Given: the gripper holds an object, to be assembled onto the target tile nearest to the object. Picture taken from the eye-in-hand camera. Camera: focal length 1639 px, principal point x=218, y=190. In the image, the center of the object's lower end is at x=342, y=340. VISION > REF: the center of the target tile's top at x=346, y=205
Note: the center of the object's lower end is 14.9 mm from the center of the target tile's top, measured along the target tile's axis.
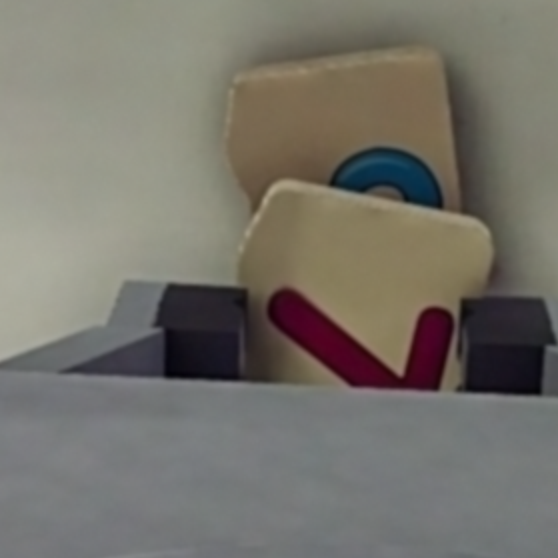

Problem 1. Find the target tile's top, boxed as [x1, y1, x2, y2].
[212, 50, 477, 349]

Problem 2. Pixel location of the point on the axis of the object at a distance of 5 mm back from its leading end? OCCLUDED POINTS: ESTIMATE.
x=342, y=353

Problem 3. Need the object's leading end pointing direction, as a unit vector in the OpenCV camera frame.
[0.08, -0.20, 0.98]

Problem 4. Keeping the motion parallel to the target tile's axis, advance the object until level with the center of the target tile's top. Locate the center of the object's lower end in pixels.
x=345, y=294

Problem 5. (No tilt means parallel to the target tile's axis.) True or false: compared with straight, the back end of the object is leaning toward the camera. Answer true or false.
true

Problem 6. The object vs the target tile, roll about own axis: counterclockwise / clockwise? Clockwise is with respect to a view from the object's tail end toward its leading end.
Clockwise

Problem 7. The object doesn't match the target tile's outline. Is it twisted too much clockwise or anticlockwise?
clockwise

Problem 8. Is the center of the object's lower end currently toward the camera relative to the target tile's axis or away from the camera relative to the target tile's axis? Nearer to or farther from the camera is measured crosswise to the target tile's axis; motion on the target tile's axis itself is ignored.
Away

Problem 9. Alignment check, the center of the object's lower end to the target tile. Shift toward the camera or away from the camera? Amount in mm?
Toward, 11.8 mm

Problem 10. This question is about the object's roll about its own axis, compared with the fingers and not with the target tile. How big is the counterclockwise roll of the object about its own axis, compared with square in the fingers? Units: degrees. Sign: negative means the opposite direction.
-10

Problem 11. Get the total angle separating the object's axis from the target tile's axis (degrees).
6 degrees
